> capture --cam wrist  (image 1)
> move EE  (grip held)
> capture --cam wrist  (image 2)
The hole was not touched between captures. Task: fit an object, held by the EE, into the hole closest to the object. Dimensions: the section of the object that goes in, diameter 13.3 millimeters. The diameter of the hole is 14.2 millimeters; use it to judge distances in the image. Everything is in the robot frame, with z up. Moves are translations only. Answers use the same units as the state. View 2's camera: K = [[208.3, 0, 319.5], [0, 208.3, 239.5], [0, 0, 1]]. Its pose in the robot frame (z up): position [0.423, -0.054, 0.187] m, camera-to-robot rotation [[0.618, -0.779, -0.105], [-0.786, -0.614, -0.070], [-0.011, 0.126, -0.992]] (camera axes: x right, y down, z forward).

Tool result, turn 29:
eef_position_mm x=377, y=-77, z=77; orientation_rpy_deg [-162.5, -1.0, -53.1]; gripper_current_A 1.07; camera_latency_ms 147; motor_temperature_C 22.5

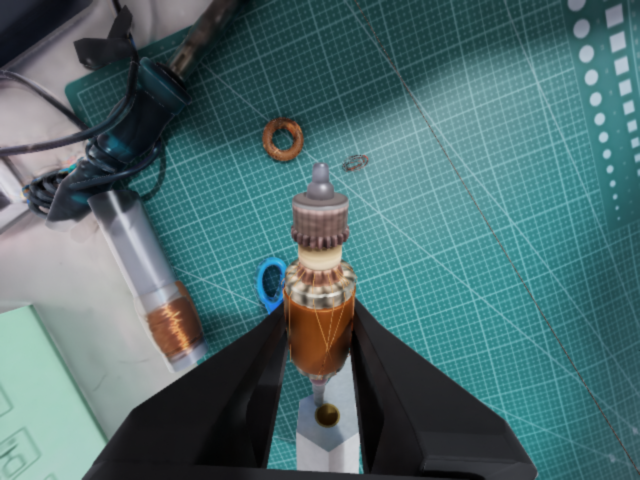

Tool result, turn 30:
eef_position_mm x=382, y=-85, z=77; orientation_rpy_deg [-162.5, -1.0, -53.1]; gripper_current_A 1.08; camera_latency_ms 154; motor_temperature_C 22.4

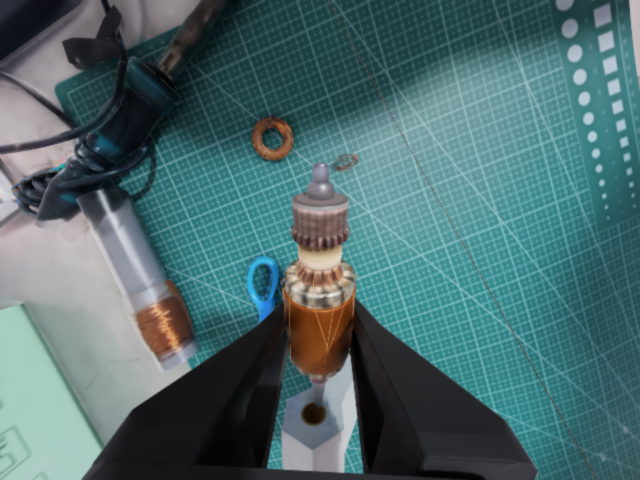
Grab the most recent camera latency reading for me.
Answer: 154 ms
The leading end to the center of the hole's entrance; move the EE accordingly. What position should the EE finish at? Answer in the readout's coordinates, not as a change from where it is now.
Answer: x=375, y=-86, z=79
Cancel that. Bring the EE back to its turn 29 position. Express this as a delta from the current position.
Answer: x=-5, y=8, z=0
